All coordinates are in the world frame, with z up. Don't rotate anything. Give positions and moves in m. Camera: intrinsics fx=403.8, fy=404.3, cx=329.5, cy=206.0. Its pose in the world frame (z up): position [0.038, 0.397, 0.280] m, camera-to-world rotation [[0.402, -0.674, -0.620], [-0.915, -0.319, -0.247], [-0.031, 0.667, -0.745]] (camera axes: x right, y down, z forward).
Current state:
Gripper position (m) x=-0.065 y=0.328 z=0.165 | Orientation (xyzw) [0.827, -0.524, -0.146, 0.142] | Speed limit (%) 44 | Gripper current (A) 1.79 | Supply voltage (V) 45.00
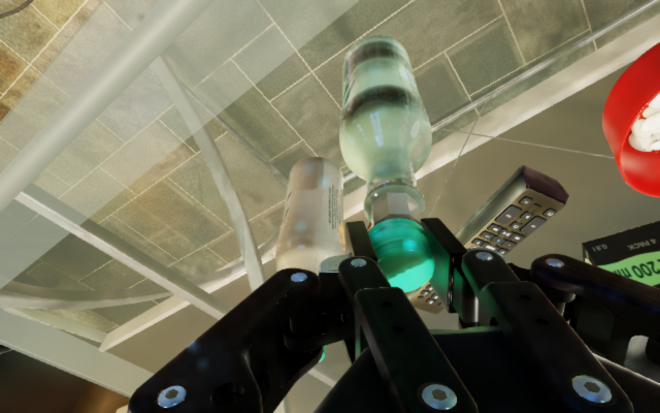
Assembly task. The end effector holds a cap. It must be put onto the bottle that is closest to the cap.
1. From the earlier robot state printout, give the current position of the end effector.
x=-0.065 y=0.328 z=0.165
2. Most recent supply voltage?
45.00 V
